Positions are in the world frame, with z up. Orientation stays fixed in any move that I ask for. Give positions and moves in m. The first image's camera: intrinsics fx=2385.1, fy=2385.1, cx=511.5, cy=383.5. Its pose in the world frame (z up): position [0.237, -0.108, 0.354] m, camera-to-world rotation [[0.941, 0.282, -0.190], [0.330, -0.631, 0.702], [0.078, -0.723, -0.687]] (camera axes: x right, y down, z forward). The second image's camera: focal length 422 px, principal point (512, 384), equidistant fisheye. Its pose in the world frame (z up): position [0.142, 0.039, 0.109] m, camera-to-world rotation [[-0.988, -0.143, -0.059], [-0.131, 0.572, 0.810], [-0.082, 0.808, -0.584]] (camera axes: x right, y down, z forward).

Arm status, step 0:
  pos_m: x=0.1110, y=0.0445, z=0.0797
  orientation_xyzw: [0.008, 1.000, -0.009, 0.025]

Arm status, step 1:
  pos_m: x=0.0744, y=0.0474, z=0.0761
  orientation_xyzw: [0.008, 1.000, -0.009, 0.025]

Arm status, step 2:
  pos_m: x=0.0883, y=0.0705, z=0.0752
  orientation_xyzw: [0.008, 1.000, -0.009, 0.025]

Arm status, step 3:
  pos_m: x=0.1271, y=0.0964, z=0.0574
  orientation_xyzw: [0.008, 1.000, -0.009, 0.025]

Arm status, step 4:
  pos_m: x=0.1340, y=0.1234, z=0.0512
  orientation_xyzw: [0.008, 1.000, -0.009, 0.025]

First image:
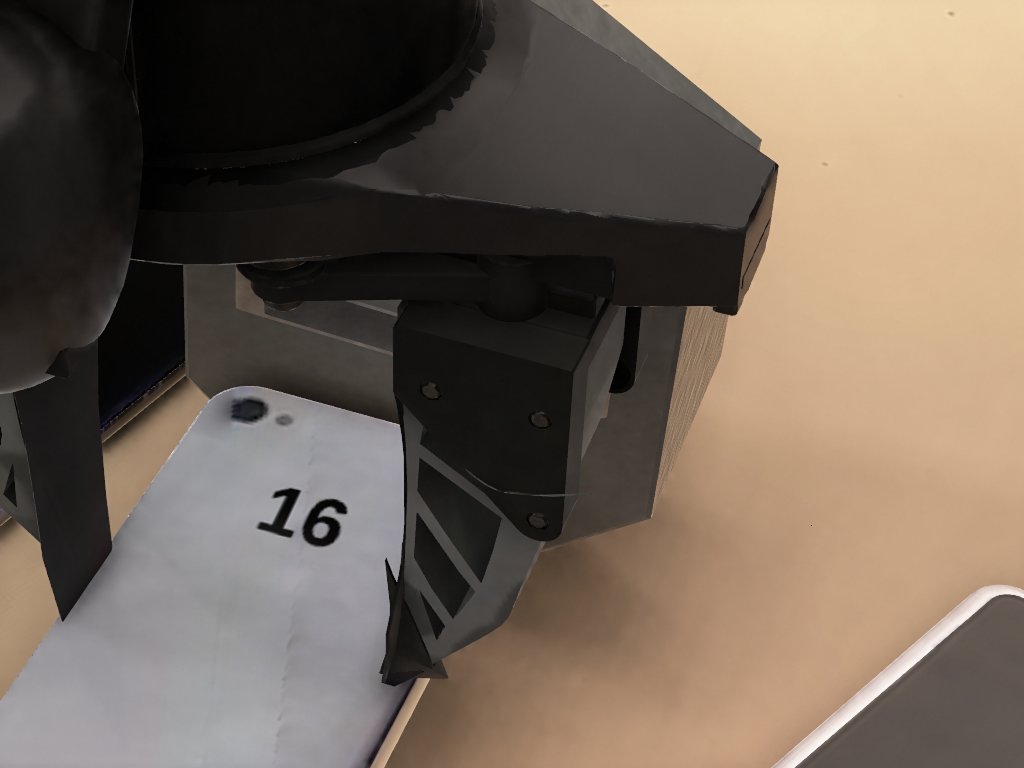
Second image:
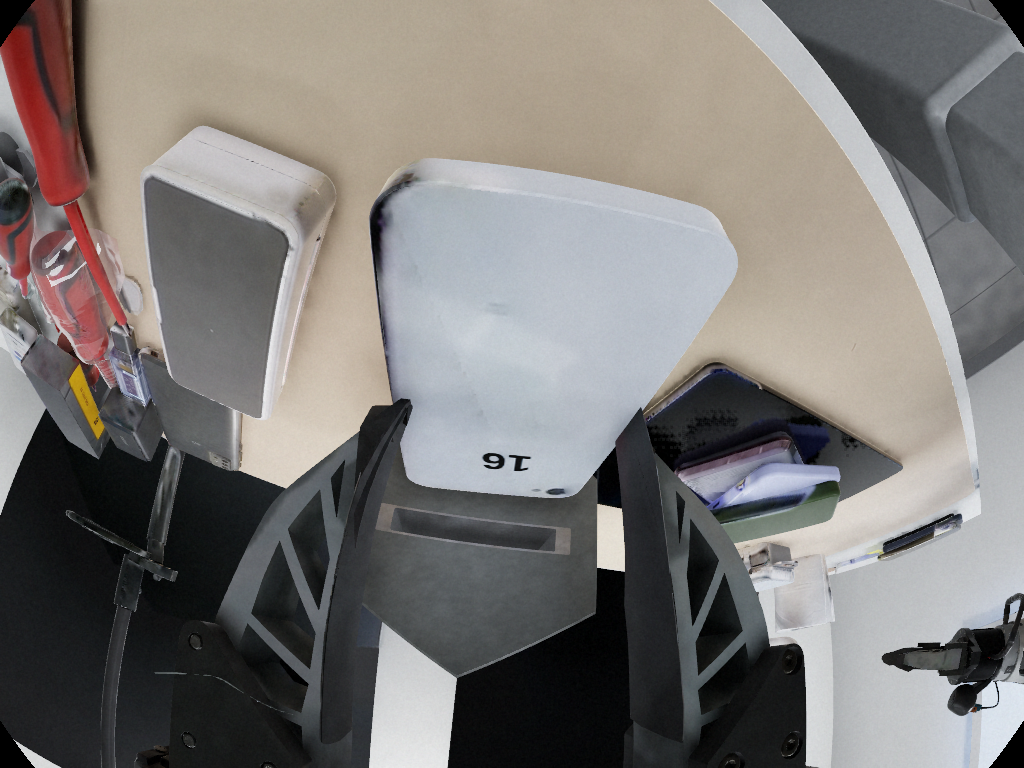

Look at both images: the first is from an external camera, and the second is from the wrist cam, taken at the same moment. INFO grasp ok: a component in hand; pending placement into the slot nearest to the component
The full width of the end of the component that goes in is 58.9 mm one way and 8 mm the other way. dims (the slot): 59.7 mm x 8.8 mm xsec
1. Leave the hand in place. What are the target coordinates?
x=0.1340, y=0.1234, z=0.0512
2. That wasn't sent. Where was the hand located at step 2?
x=0.0883, y=0.0705, z=0.0752
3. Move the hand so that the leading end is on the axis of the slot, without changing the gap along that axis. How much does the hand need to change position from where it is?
x=0.0041, y=0.0000, z=0.0158
